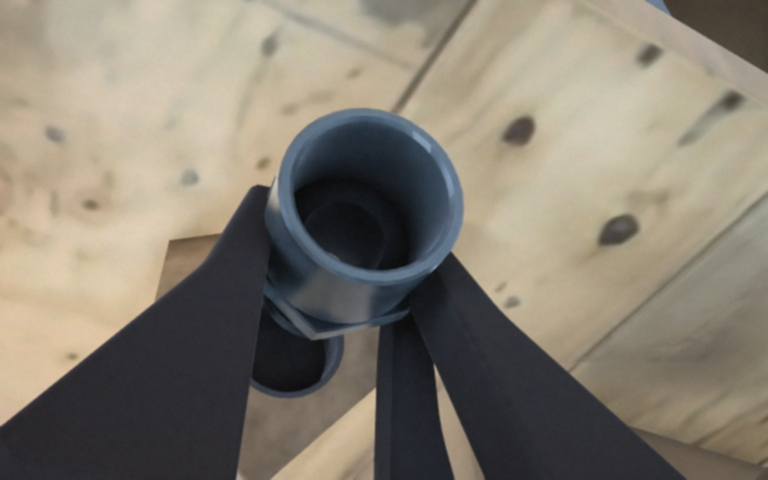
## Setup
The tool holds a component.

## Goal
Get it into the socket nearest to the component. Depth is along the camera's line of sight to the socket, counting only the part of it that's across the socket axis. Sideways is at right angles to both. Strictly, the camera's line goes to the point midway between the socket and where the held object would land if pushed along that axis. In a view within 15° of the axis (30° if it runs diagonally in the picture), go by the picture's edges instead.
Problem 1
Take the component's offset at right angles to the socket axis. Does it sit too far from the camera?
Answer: Yes.
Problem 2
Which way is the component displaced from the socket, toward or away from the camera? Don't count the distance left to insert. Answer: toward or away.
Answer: away
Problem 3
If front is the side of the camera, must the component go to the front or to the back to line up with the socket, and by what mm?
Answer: To the front, 1.8 mm.
